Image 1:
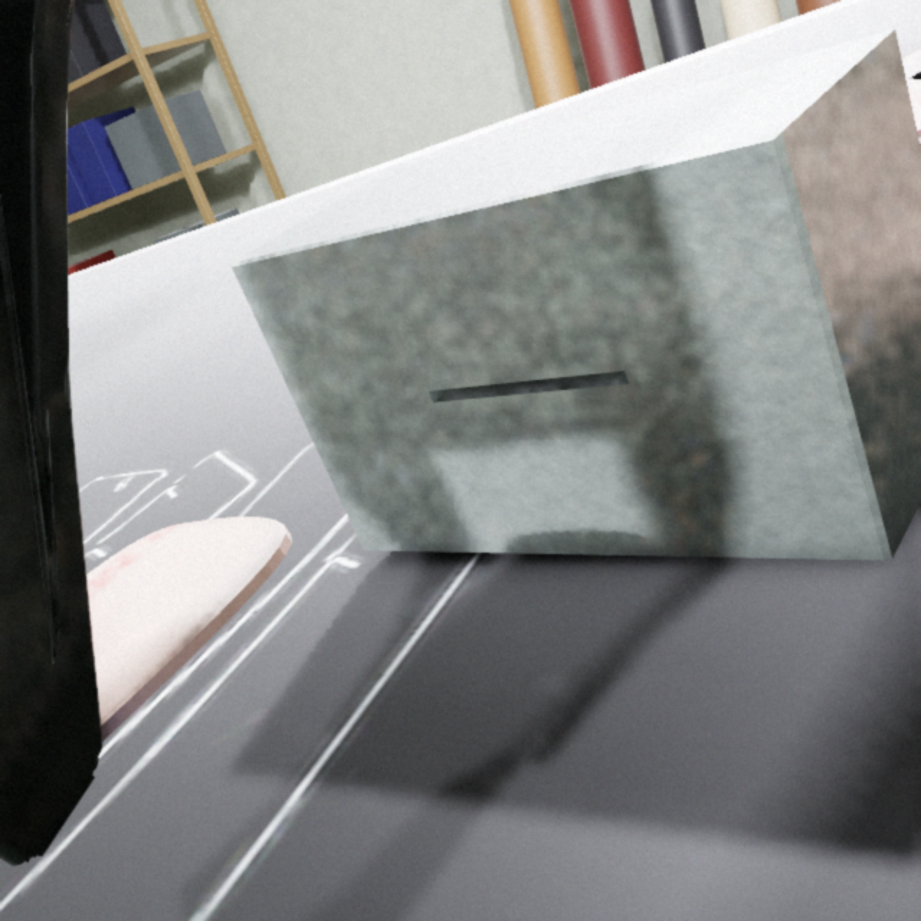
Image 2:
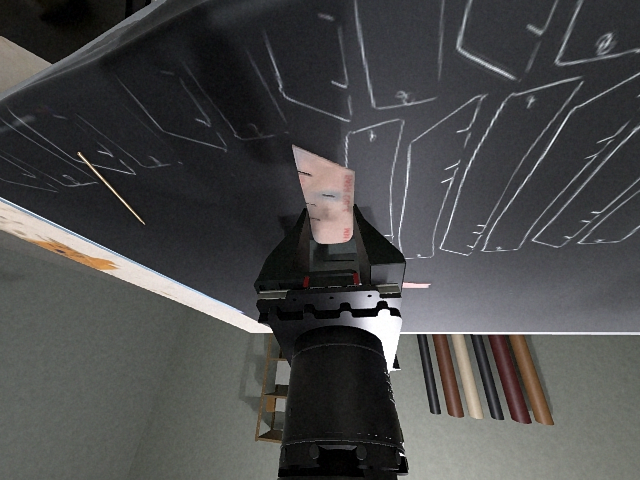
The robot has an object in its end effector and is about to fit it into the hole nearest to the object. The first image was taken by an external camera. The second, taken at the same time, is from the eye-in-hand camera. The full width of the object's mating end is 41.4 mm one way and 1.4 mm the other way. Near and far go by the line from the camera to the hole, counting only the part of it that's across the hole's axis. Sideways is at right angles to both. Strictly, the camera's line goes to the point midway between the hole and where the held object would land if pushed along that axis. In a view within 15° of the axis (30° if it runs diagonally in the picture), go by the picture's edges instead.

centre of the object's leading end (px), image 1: (222, 522)
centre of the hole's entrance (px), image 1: (522, 387)
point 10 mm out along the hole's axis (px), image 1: (491, 415)
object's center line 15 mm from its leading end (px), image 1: (145, 596)
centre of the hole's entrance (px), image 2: (338, 260)
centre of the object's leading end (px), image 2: (334, 242)
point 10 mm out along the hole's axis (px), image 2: (337, 256)
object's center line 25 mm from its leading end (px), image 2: (331, 226)
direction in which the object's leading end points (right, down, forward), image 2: [0.18, 0.63, 0.76]
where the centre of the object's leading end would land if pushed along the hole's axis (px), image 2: (340, 270)
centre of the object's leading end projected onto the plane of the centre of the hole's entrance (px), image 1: (478, 316)
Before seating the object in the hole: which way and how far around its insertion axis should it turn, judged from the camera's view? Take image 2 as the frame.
clockwise 4°
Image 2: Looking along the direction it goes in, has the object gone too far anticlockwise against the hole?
Yes
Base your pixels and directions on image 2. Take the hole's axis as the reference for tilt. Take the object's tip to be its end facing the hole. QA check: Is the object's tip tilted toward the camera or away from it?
The tip is tilted 5° toward the camera.
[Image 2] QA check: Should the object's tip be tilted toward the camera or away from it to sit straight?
The tip should be tilted 5° away from the camera.
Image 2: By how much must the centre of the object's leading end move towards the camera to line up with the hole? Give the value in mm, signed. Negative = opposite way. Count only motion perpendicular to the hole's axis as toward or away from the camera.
-15
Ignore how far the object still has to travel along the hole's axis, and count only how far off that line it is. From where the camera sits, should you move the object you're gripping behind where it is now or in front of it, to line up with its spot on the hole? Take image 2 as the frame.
Behind
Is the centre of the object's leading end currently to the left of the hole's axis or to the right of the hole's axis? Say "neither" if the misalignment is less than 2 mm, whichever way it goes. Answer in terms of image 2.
neither
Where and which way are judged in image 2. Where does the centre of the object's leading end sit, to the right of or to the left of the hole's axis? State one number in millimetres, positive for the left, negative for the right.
0
